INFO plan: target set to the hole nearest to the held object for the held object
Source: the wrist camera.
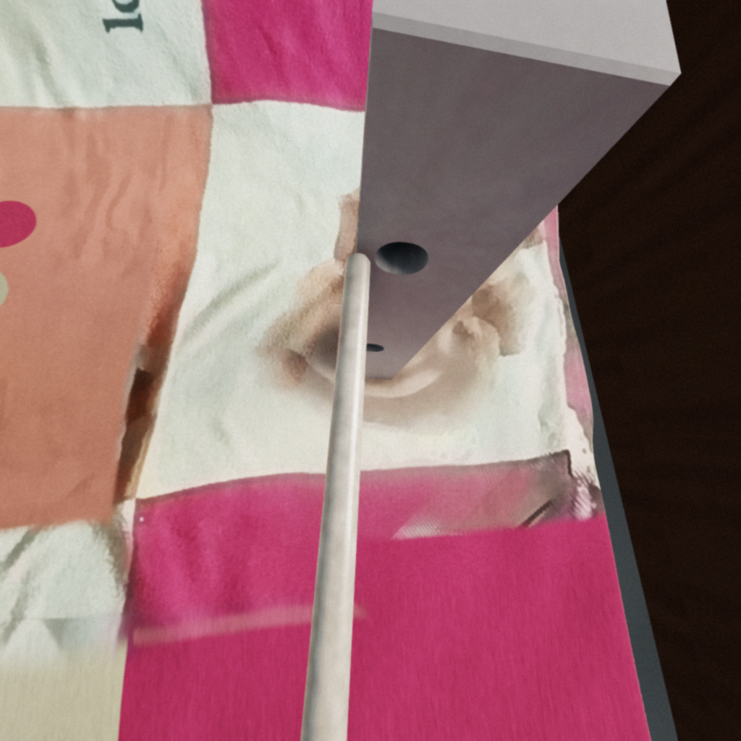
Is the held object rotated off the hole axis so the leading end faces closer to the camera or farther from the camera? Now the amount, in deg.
1° closer
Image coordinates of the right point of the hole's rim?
(428, 262)
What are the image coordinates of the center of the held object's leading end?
(358, 258)
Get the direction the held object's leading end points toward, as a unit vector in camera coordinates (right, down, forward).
[0.06, -0.98, 0.21]
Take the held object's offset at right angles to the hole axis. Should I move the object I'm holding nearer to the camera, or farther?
I should move it farther.
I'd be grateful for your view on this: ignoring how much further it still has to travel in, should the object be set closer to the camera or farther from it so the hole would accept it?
farther
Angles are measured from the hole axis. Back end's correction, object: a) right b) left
b
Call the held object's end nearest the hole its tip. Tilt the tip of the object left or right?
Right
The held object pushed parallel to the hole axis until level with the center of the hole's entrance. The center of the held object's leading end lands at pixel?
(359, 248)
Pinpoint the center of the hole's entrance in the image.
(401, 259)
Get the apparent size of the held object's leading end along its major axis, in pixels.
25
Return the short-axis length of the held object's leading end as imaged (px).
14
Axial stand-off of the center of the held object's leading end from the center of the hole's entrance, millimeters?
2.1 mm
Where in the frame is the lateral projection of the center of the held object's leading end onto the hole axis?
(400, 269)
